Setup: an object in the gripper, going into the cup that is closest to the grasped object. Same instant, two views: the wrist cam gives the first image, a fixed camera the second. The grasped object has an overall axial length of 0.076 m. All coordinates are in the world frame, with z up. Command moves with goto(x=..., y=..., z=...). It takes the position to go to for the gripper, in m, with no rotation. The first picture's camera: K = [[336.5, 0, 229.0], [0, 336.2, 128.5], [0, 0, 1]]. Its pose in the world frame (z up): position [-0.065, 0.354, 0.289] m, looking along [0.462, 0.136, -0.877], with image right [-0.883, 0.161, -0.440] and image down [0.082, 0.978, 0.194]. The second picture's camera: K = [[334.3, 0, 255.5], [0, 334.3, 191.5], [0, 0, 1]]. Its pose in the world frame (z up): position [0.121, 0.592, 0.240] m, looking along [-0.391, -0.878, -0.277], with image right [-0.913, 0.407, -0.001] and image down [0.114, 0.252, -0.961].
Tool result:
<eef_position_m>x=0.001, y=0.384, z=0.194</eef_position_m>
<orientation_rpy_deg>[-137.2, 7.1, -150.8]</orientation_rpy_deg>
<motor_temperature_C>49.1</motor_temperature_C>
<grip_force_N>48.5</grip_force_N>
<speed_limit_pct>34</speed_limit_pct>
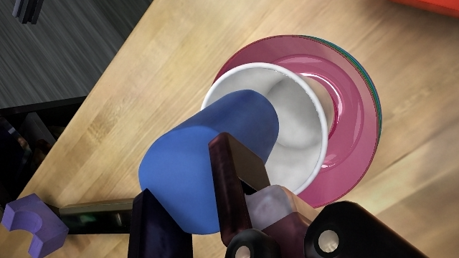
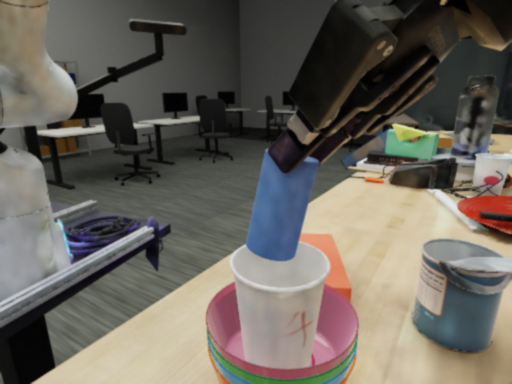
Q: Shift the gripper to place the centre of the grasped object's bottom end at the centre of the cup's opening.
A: goto(x=-0.003, y=0.392, z=0.187)
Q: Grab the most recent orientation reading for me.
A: [-137.2, 7.1, -150.8]
